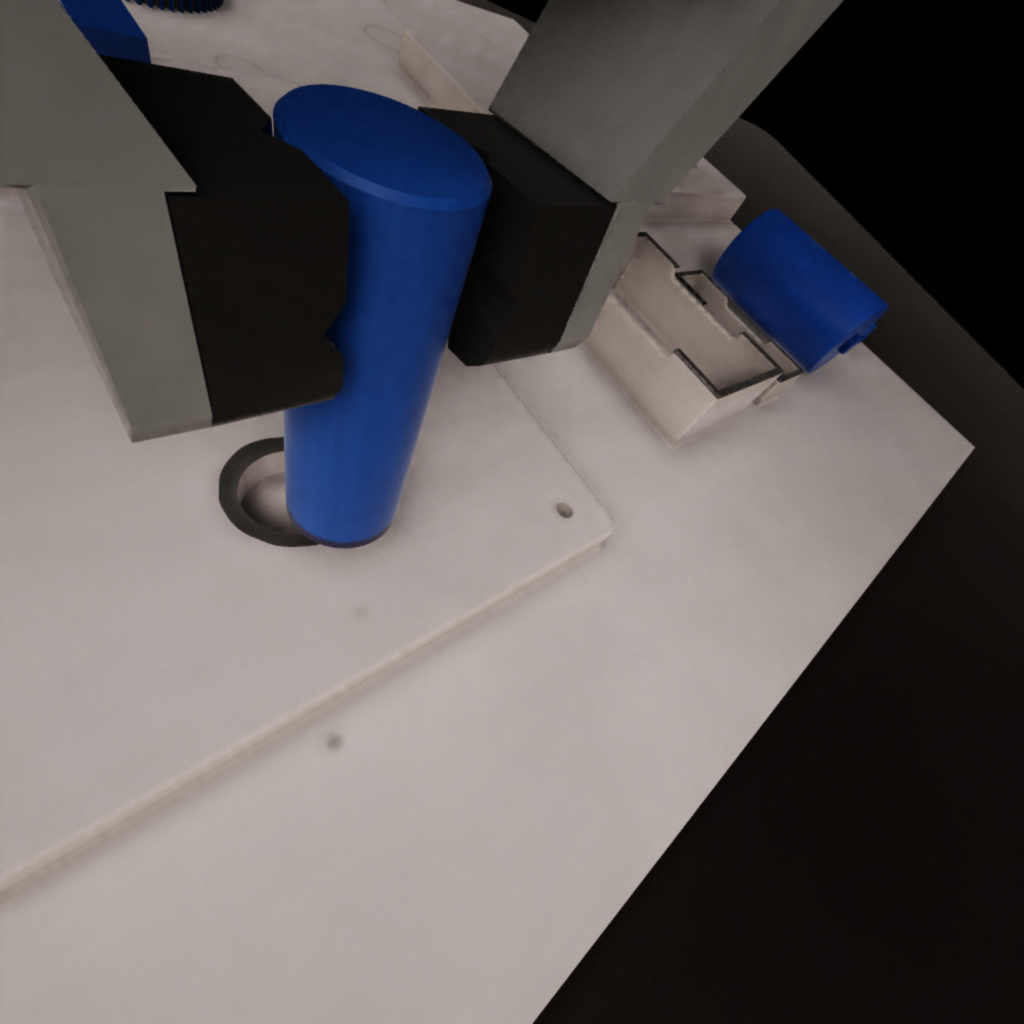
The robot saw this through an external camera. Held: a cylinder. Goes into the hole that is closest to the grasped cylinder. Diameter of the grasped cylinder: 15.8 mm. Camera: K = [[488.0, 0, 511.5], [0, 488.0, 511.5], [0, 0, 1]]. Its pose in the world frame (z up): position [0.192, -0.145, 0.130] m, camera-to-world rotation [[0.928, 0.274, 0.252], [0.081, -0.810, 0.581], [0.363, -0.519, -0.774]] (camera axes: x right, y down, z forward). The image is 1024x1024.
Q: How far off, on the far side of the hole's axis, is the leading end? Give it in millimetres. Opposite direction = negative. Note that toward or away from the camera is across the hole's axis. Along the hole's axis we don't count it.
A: -7
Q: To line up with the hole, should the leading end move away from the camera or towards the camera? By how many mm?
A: 7 mm away
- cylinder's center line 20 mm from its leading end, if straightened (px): (359, 415)
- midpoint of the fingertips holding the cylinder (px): (371, 355)
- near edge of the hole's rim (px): (289, 533)
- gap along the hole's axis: 8 mm
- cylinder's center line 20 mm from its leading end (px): (355, 413)
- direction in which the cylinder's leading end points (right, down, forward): [-0.34, 0.53, 0.78]
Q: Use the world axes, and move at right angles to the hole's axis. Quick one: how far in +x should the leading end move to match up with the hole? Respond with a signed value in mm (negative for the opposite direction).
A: -9
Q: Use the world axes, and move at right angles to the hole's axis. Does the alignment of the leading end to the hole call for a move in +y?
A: yes
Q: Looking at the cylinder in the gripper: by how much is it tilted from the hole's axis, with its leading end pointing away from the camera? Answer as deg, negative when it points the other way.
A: -1
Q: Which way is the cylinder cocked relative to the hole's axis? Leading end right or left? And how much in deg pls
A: 1° right
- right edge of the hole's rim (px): (350, 494)
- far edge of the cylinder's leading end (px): (346, 462)
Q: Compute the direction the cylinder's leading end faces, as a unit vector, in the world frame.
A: [0.02, -0.01, -1.00]
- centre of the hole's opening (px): (295, 488)
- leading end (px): (343, 504)
